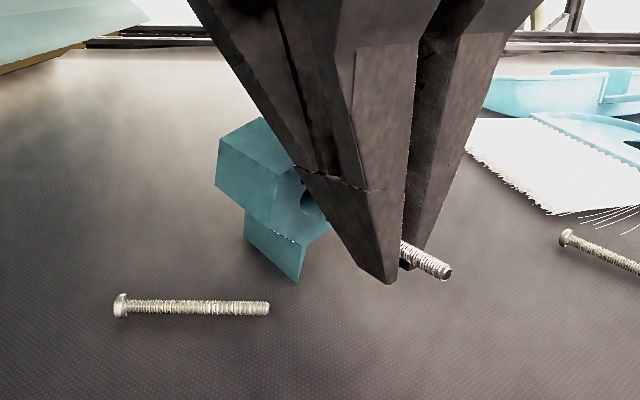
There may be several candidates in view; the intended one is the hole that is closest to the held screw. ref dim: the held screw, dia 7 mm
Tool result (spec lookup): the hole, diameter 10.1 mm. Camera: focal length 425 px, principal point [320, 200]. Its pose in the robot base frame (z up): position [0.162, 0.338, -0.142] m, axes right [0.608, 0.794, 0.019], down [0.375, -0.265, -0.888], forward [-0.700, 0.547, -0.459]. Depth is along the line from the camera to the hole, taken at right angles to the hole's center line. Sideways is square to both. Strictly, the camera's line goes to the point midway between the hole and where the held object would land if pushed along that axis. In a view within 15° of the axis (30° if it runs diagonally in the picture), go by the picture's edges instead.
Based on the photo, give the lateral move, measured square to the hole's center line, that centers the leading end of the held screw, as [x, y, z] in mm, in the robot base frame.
[0.0, -1.7, 1.4]

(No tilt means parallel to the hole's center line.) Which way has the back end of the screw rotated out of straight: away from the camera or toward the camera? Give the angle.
Toward the camera, 3°

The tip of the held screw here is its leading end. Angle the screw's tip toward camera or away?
toward

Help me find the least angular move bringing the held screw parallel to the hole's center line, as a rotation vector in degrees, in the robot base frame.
[0, 3, 1]

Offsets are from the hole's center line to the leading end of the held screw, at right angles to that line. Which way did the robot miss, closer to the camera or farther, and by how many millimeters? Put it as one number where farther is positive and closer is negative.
+2.1 mm

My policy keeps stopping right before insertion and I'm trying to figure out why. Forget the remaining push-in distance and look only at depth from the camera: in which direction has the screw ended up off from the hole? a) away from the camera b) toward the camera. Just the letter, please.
a

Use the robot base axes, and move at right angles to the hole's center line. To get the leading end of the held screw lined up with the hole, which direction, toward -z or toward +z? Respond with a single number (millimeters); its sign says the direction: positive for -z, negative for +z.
-1.4

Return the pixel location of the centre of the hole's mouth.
[313, 199]

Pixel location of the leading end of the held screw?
[328, 208]

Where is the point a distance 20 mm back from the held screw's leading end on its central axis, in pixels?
[376, 234]

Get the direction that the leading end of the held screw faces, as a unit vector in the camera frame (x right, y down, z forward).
[-0.60, -0.33, 0.73]

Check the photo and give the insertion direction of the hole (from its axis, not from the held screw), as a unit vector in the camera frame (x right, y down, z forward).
[-0.61, -0.38, 0.70]

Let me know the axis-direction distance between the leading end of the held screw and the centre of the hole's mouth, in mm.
5.0

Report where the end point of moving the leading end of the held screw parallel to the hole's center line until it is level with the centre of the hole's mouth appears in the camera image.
[318, 201]

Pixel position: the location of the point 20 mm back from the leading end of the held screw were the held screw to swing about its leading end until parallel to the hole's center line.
[376, 238]
